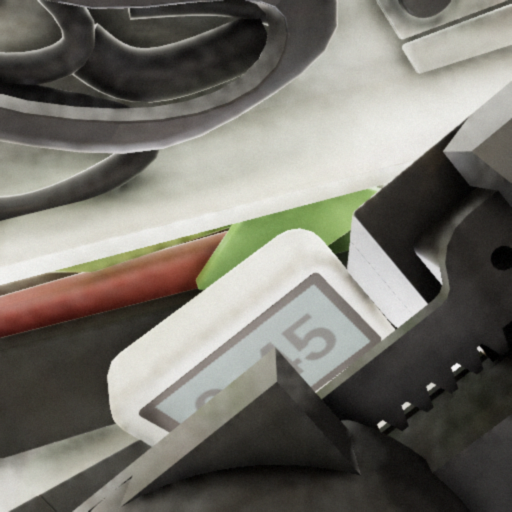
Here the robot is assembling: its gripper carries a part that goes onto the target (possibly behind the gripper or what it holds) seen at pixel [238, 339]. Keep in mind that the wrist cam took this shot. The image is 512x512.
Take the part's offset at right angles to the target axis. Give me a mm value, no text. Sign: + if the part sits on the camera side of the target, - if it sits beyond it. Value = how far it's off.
14
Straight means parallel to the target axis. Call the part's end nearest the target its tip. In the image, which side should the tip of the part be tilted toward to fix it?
Right
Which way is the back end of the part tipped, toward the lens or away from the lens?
Toward the lens
